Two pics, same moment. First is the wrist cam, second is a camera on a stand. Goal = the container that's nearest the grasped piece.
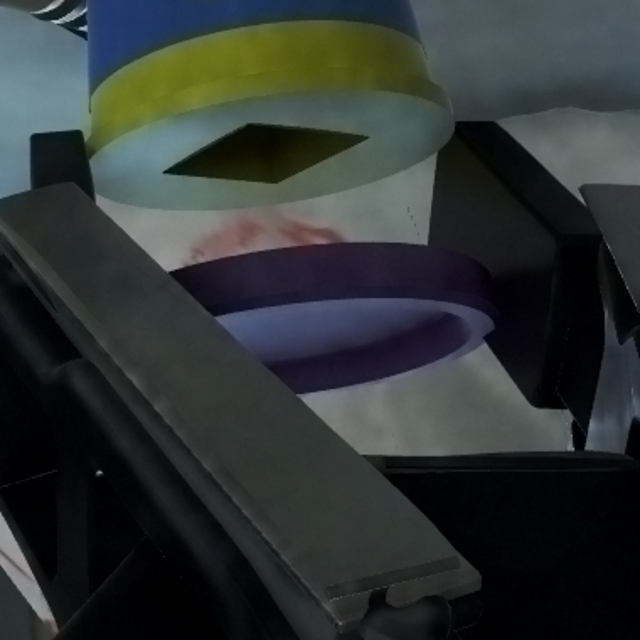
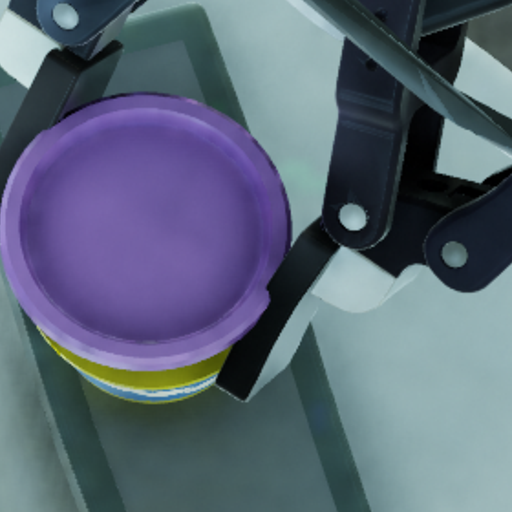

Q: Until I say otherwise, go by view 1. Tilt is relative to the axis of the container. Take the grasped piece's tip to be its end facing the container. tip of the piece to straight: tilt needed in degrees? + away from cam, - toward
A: -5°
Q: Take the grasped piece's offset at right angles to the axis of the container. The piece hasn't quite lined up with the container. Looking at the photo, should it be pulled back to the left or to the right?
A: It should be pulled back to the right.
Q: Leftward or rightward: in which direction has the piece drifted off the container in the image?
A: Leftward
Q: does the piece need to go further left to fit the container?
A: no
